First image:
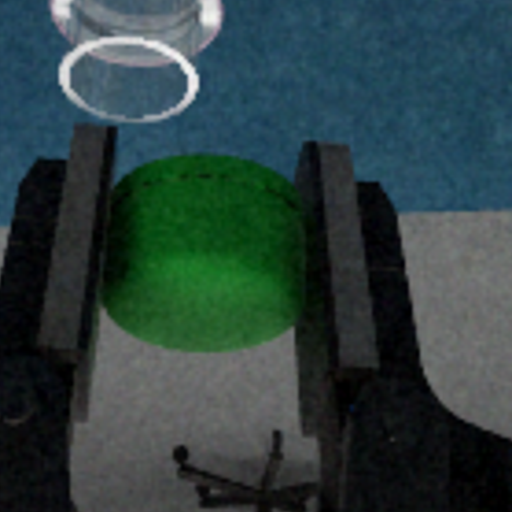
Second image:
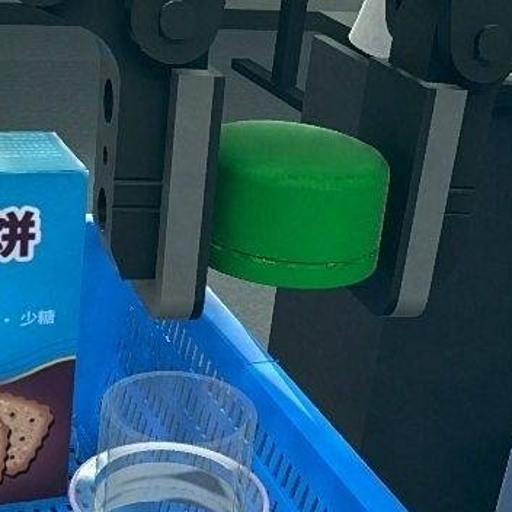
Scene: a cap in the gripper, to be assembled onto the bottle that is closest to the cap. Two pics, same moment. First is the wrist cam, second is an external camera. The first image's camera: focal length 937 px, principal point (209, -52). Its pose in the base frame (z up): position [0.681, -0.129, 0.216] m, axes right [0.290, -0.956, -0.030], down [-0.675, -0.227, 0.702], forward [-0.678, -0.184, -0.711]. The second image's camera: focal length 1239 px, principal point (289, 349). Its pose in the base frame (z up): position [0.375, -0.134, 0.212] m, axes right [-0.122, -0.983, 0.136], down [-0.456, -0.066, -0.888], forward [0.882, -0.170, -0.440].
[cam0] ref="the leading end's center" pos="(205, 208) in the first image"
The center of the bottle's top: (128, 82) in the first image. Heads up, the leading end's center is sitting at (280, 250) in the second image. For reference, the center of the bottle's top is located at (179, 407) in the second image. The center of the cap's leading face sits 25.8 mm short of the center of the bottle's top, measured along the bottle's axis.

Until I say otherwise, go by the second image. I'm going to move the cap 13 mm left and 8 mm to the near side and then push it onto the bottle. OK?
Yes. It's already straight, so go ahead.
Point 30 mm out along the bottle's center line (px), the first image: (110, 237)
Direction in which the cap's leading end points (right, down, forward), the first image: [0.02, -0.69, 0.72]
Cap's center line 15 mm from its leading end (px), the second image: (293, 158)
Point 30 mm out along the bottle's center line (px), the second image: (199, 233)
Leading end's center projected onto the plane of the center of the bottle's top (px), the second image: (259, 393)
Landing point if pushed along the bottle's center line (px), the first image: (210, 76)
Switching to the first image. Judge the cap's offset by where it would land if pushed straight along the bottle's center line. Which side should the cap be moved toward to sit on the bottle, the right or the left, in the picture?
left
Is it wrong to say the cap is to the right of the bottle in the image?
No
